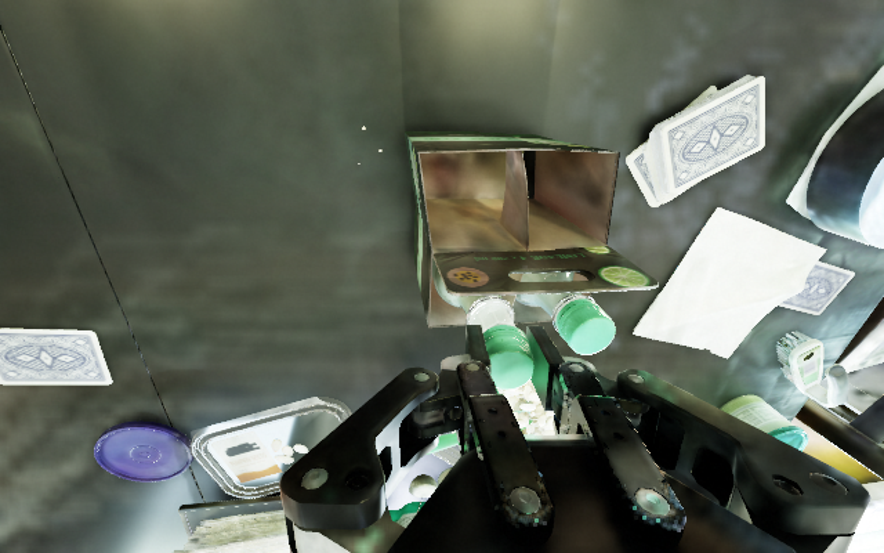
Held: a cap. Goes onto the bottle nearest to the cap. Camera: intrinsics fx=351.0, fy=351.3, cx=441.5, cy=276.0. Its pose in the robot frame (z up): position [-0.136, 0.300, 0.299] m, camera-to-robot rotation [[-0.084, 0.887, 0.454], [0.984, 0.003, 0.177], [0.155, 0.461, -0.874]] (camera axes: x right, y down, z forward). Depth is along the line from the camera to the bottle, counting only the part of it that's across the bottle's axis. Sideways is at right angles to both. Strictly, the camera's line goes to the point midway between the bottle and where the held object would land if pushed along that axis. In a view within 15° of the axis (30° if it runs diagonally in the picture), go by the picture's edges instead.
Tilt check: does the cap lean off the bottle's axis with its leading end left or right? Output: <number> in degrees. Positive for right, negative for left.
9
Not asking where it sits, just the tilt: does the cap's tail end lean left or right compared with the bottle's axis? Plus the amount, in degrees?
9° left
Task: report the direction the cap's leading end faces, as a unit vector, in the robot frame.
[-0.04, 0.17, -0.99]
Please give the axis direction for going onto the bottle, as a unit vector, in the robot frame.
[0.00, 0.00, -1.00]
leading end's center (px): [502, 344]
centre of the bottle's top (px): [499, 337]
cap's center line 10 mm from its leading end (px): [505, 358]
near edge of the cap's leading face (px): [493, 326]
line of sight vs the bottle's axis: 42°
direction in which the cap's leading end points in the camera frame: [0.01, -0.49, 0.87]
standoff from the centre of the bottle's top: 3.5 mm
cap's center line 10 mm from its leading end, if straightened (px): [508, 358]
